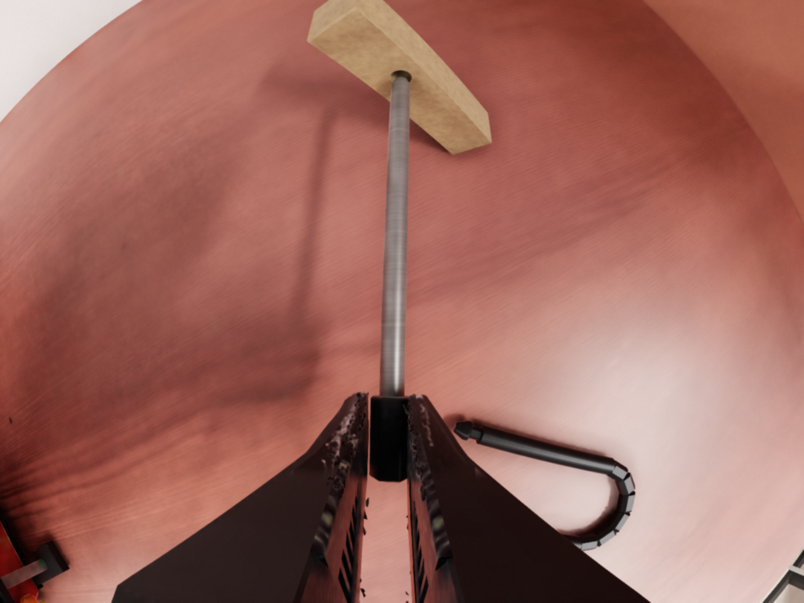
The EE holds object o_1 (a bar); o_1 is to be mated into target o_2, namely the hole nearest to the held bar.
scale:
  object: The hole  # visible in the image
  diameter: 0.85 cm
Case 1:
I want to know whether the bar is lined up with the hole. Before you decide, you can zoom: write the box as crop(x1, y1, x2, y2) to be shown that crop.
crop(360, 40, 460, 140)
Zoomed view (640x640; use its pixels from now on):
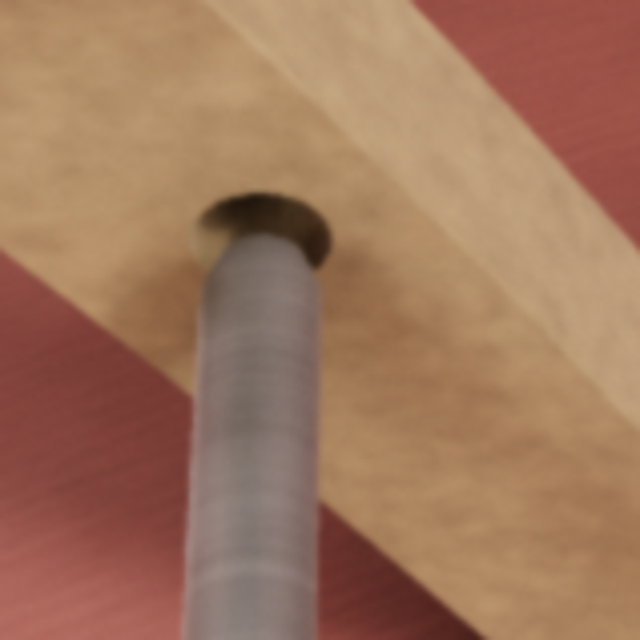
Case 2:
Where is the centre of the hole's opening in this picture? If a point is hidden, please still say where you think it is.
(260, 240)
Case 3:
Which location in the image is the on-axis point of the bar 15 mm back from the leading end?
(255, 446)
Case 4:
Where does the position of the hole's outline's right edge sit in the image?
(332, 241)
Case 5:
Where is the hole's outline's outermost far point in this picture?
(260, 287)
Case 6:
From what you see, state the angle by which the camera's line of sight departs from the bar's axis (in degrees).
45
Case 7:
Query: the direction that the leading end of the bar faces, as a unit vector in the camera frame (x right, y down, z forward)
[0.02, -0.98, 0.18]
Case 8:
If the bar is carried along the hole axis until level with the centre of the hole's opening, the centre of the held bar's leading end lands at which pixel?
(262, 222)
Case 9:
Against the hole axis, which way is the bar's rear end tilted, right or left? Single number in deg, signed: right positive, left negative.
-1
